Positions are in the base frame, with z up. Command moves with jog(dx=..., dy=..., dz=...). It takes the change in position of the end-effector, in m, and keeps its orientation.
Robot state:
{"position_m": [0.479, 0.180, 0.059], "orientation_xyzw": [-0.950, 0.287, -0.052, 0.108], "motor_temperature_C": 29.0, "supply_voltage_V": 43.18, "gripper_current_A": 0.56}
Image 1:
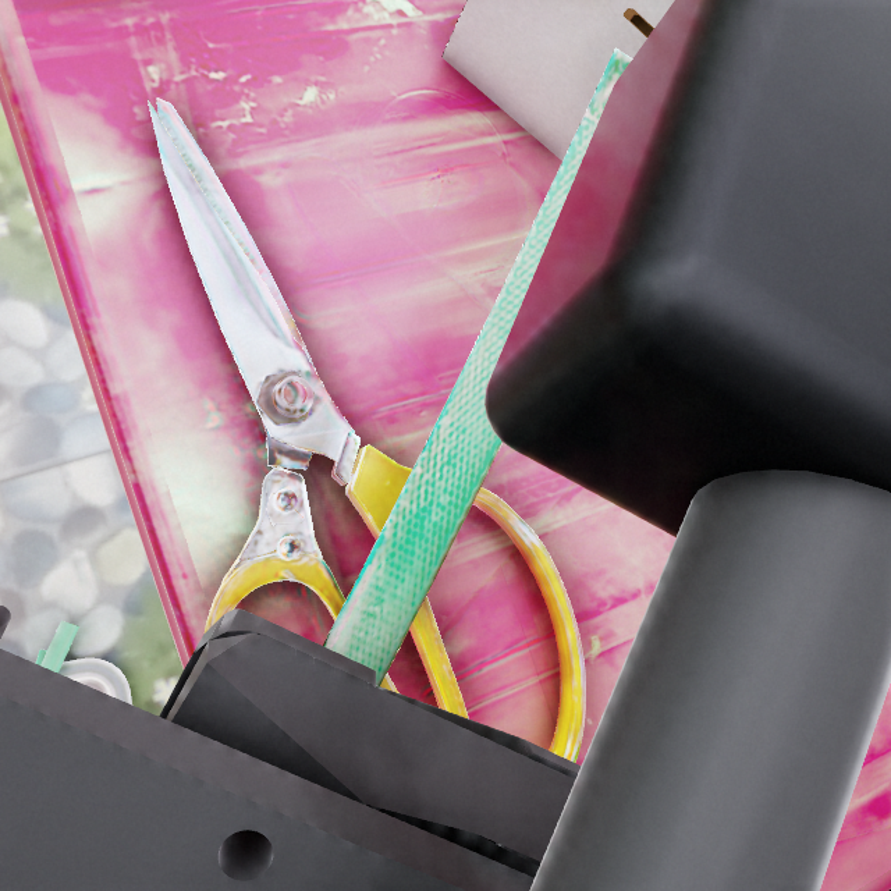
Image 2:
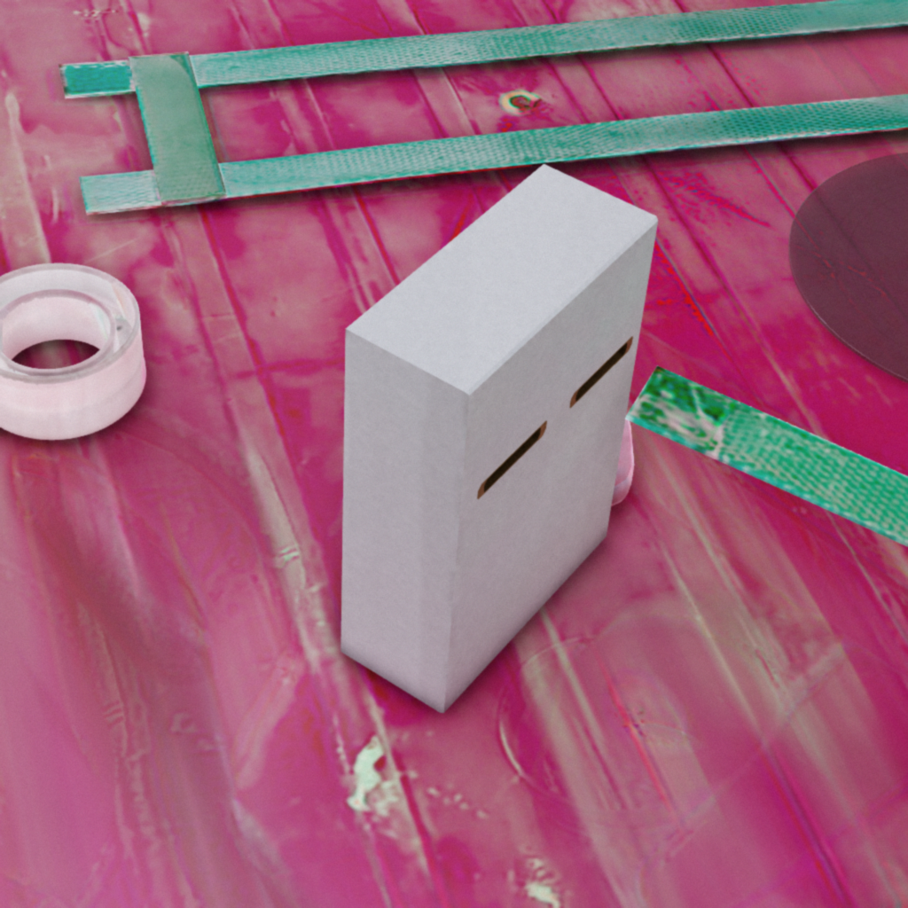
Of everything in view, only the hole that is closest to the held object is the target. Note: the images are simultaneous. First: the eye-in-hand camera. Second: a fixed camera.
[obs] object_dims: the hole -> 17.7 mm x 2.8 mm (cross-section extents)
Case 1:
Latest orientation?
[-0.950, 0.287, -0.052, 0.108]

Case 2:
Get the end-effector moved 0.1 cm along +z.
jog(dx=0.000, dy=0.000, dz=0.001)
